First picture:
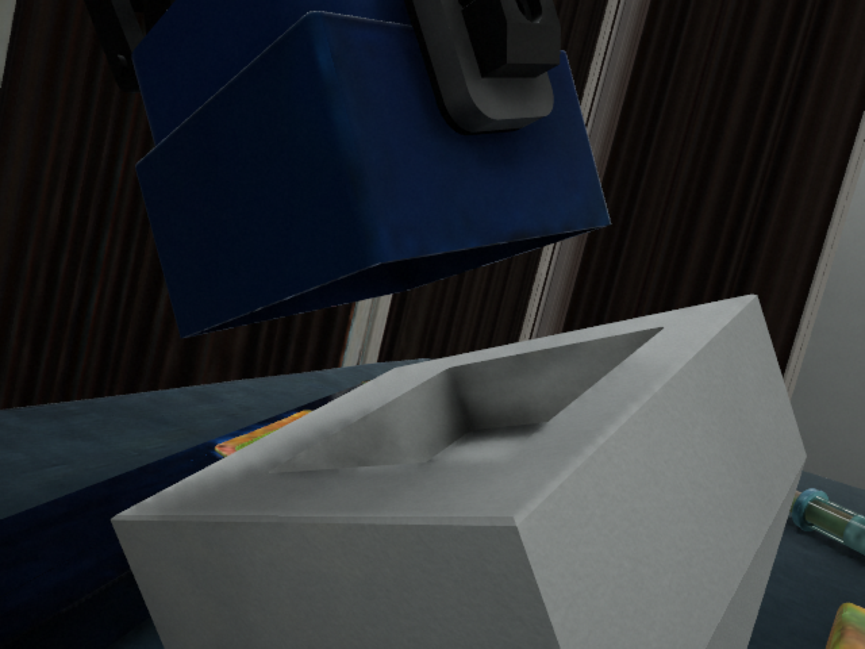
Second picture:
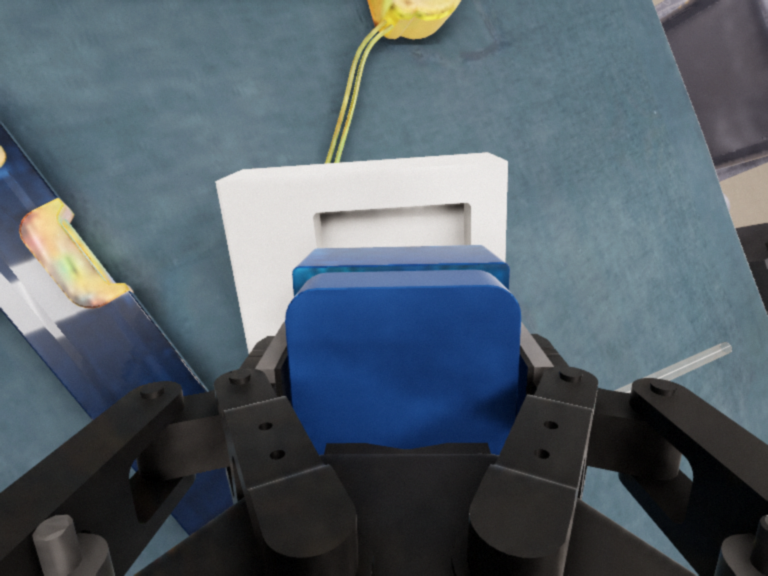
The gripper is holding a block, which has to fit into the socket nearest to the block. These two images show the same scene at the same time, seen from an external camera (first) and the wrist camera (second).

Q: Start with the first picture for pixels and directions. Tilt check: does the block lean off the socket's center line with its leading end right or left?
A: left
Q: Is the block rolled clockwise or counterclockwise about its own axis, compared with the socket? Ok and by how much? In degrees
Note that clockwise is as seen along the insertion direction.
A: 2 degrees clockwise
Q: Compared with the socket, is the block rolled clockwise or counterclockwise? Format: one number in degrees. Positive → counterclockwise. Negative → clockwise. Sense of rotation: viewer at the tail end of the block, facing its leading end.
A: -2
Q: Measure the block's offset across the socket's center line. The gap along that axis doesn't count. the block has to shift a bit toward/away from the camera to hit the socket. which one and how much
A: away, 6.5 mm
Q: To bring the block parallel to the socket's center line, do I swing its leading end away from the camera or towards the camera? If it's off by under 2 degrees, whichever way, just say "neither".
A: away
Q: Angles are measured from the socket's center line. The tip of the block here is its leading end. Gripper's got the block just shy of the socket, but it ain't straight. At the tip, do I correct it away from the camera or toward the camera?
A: Away
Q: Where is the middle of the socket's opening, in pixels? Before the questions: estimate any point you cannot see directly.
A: [468, 398]
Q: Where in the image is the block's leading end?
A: [395, 281]
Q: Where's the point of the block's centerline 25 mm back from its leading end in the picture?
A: [363, 157]
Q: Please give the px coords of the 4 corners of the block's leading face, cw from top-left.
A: [176, 339], [377, 262], [615, 223], [405, 291]
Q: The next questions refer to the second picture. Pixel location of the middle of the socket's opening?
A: [396, 282]
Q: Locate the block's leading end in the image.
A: [399, 330]
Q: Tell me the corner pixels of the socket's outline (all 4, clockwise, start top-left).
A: [312, 212], [471, 202], [471, 344], [329, 352]
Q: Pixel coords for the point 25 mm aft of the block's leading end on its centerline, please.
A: [401, 355]
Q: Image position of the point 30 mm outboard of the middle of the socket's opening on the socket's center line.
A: [397, 310]
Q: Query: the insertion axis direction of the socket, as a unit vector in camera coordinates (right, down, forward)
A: [0.00, -0.36, 0.93]
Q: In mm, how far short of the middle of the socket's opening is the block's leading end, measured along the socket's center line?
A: 28.1 mm
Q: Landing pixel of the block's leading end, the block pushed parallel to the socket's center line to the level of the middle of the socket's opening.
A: [397, 300]
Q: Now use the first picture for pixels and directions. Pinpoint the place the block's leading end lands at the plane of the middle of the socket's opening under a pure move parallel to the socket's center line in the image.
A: [444, 414]
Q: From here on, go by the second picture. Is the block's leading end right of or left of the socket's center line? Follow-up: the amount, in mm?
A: 0.3 mm right
